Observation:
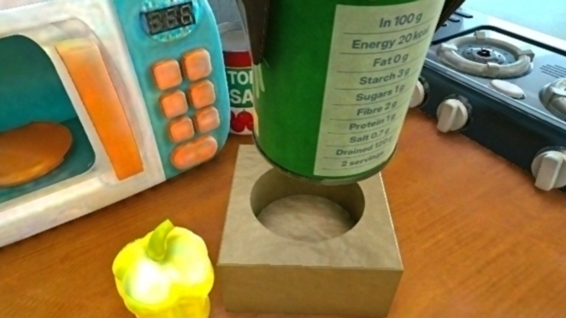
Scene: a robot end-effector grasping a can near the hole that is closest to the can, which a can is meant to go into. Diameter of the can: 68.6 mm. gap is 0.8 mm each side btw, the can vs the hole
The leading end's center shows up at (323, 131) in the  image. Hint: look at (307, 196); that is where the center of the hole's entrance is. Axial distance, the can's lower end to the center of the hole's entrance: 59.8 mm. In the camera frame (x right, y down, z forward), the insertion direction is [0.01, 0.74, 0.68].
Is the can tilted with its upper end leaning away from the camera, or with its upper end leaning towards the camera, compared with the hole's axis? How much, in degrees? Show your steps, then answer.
Leading end at (323, 131)
50 mm back along its center line: (338, 31)
If it were straight, that would be at (333, 25)
The difference has a component of 5.2 px towards the camera
At about 0.98 px/mm, that's 5.2 / 0.98 = 5.3 mm
Its upper end leans asin(5.3 / 50) = 6° that way, so its leading end points away from the camera
So: 6° towards

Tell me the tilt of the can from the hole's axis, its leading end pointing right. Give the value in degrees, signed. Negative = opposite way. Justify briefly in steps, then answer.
Leading end at (323, 131)
50 mm back along its center line: (338, 31)
If it were straight, that would be at (333, 25)
The difference has a component of 5.7 px right
At about 2.61 px/mm, that's 5.7 / 2.61 = 2.2 mm
Its upper end leans asin(2.2 / 50) = 3° that way, so its leading end points left
So: -3

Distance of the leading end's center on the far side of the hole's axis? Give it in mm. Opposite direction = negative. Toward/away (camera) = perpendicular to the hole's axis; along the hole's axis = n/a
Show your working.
Leading end at (323, 131), hole at (307, 196)
Gap along the axis ≈ 59.8 mm
Pushed straight in, it lands at (316, 216)
Its miss has a component of 18.8 px towards the camera
Scale that way ≈ 1.2 px/mm
Offset = 18.8 / 1.2 = 15.7 mm
So: -15.7

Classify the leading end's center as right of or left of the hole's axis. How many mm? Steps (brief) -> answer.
Leading end at (323, 131), hole at (307, 196)
Gap along the axis ≈ 59.8 mm
Pushed straight in, it lands at (316, 216)
Its miss has a component of 11.0 px right
Scale that way ≈ 1.68 px/mm
Offset = 11.0 / 1.68 = 6.5 mm
So: 6.5 mm right
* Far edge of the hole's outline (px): (310, 161)
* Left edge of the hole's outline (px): (250, 192)
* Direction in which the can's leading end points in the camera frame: [-0.02, 0.66, 0.75]
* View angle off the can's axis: 49°
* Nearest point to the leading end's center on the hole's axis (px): (311, 113)
